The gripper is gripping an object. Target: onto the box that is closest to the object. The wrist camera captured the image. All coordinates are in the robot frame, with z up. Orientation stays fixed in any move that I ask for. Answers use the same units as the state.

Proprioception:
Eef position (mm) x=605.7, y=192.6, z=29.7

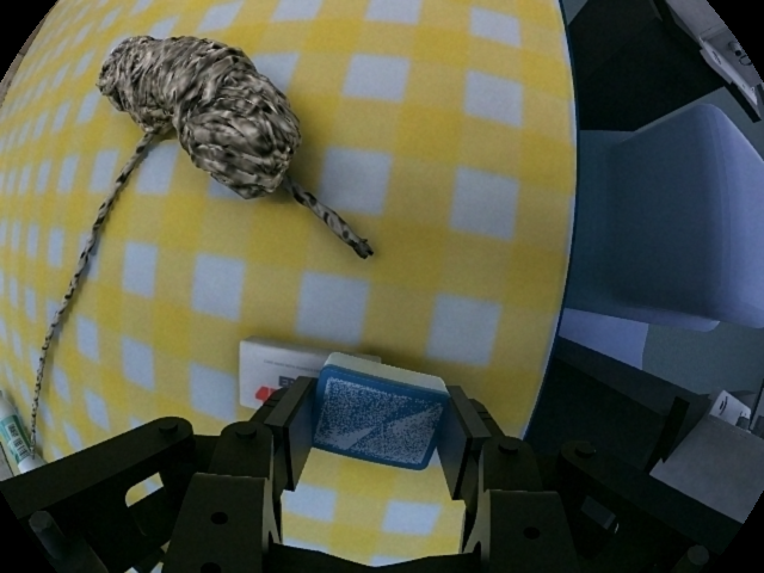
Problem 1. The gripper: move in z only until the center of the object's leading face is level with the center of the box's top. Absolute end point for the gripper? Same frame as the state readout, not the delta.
x=605.7, y=192.6, z=23.6
